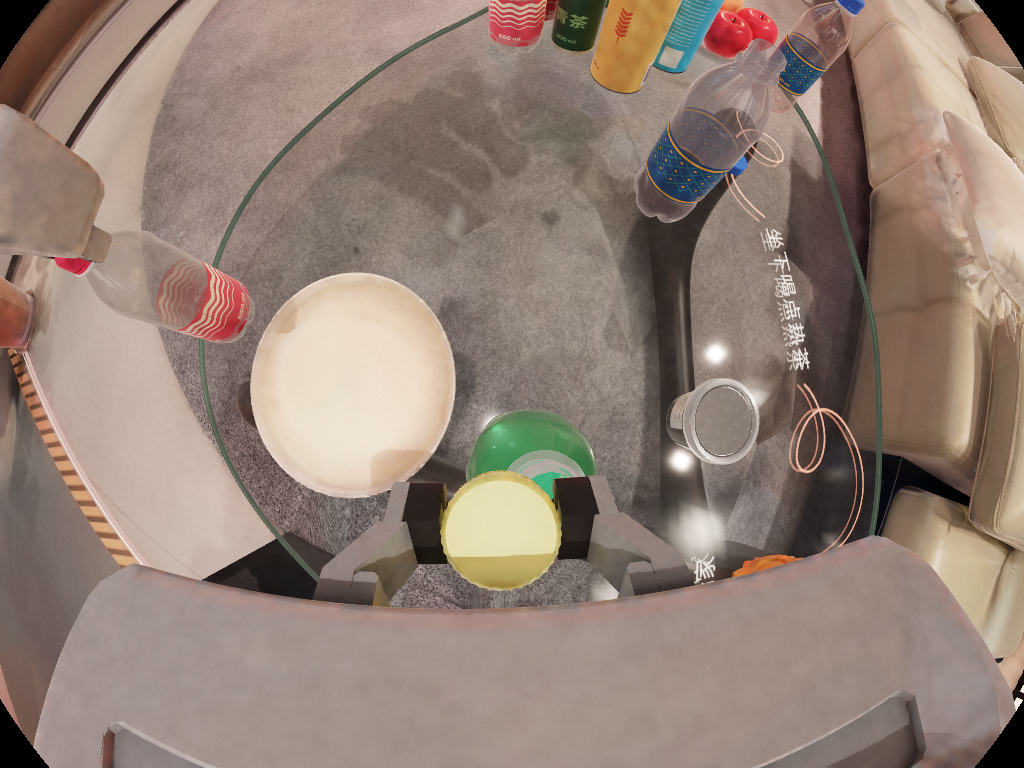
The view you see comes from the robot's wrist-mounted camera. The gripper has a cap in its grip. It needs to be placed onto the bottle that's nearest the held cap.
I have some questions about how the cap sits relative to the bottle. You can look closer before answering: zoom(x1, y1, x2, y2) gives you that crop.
zoom(350, 380, 650, 680)
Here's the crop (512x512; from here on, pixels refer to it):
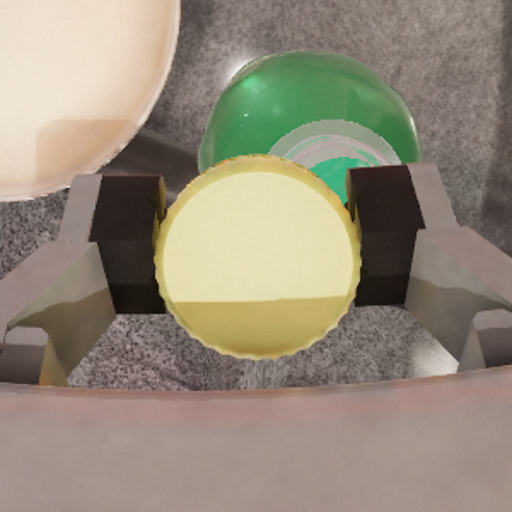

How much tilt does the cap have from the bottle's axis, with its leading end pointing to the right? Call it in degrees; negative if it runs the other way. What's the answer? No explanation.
0.7

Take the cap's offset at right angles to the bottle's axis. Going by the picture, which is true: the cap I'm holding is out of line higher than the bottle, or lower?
lower

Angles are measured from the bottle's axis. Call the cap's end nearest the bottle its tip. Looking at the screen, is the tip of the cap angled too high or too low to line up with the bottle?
Too low

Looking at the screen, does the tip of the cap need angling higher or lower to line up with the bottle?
Higher

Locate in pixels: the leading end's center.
[257, 244]

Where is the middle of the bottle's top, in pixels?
[342, 213]

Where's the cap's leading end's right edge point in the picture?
[349, 243]

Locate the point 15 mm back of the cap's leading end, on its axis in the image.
[257, 260]

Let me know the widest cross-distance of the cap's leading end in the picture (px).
183 px

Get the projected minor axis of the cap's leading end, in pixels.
176 px

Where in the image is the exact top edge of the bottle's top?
[342, 146]

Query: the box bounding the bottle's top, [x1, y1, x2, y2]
[275, 147, 407, 276]

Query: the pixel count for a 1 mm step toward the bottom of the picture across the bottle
5.1

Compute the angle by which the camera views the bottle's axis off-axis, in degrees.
14.7°

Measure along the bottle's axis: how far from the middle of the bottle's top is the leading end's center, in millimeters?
Can't tell exactly when looking along the axis: about 12 to 27 mm. A look from the side would settle it.

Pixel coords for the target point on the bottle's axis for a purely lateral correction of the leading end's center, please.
[353, 231]

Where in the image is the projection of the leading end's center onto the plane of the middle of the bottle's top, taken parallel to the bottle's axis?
[256, 225]
